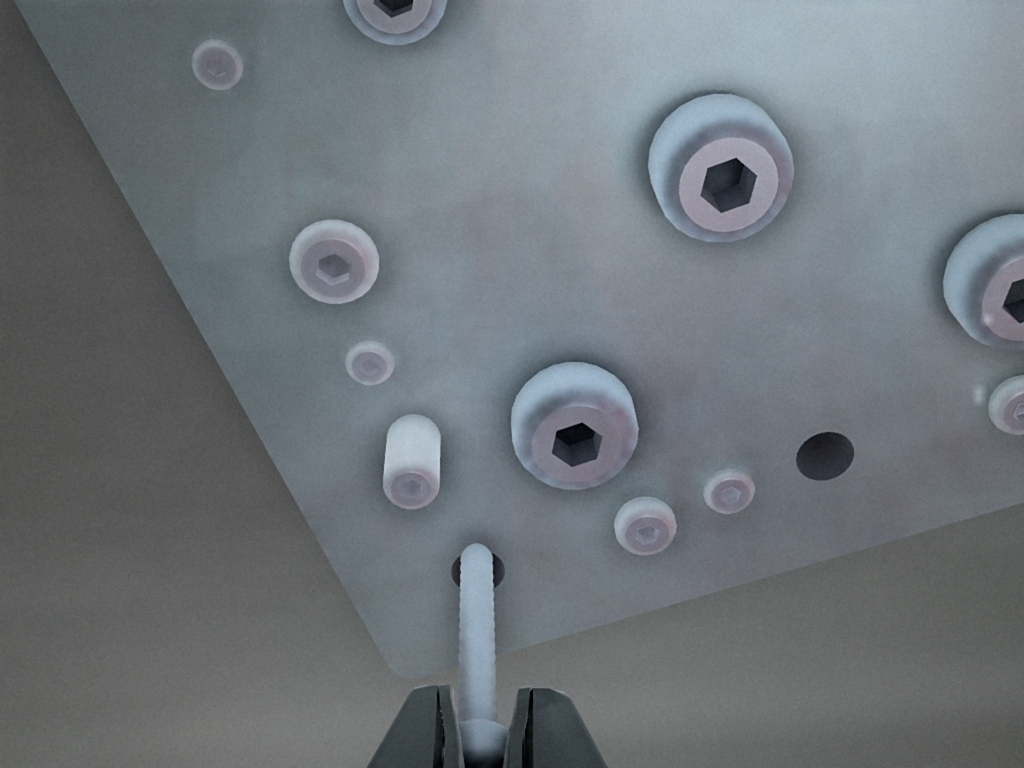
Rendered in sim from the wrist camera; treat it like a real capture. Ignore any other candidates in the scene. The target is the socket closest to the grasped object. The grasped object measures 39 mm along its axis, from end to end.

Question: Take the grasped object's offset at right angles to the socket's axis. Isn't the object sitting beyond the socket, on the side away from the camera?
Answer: No
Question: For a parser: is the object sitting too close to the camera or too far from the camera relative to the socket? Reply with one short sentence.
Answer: It is too close to the camera.
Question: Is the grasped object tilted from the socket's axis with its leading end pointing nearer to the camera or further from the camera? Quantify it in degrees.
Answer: further, 10°
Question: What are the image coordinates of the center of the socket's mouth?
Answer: (478, 571)
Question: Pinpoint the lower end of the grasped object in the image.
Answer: (476, 555)
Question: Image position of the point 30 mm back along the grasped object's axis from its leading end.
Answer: (477, 723)
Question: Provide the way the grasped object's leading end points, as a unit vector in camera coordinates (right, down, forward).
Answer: [-0.03, -0.35, 0.94]
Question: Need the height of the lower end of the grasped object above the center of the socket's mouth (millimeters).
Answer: 1.5 mm
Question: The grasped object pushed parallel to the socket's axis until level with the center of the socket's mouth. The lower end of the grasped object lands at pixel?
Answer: (476, 546)
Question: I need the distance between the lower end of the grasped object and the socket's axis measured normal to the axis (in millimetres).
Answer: 3.5 mm
